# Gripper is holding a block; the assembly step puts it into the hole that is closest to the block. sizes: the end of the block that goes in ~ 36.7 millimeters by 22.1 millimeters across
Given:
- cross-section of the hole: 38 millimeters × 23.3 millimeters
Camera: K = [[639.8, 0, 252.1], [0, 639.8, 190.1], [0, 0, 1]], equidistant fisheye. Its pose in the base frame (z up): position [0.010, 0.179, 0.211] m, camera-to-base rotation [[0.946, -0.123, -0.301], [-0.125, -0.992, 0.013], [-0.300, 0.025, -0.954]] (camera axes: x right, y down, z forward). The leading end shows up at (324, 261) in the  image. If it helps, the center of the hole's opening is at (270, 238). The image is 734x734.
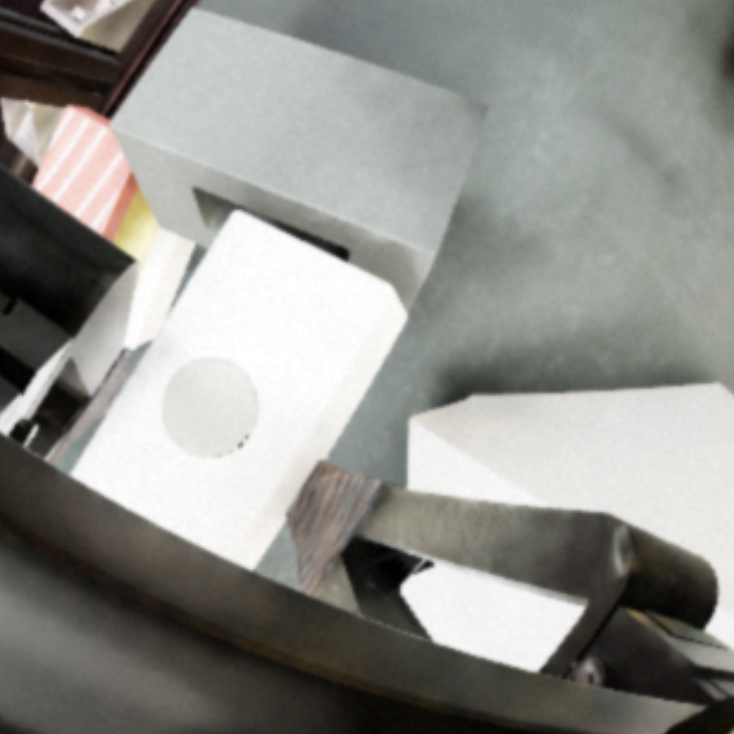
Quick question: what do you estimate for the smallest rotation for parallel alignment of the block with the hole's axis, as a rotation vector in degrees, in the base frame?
[-8, 8, 5]
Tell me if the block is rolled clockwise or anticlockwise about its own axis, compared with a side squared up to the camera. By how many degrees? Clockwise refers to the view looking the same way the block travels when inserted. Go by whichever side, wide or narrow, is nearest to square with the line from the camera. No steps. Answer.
21.9 degrees anticlockwise
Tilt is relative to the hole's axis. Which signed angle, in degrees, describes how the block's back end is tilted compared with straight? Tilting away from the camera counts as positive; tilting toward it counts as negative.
+11.3°
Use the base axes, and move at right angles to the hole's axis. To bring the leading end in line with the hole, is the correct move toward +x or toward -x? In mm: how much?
17.3 mm -x
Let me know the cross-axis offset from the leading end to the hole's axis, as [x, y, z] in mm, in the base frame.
[-17.3, 0.4, -12.5]
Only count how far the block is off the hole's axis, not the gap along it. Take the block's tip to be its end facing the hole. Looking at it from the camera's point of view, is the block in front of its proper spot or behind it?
front
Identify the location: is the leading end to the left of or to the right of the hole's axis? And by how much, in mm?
12.4 mm right
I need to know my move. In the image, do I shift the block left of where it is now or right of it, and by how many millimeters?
Left of it, 12.4 mm
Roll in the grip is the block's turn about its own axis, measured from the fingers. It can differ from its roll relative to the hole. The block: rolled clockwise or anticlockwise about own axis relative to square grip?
anticlockwise
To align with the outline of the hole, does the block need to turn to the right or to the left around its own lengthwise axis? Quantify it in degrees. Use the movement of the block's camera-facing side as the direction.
12.6 degrees right
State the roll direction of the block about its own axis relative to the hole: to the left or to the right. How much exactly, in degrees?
12.6 degrees left
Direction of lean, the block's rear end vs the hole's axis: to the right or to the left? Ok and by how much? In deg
4.3 degrees left
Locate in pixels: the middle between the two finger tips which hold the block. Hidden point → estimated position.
(211, 433)
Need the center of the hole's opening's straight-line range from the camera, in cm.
14.7 cm
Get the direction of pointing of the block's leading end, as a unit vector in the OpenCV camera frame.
[0.52, -0.83, 0.20]
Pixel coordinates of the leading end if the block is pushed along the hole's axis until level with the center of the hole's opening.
(335, 237)
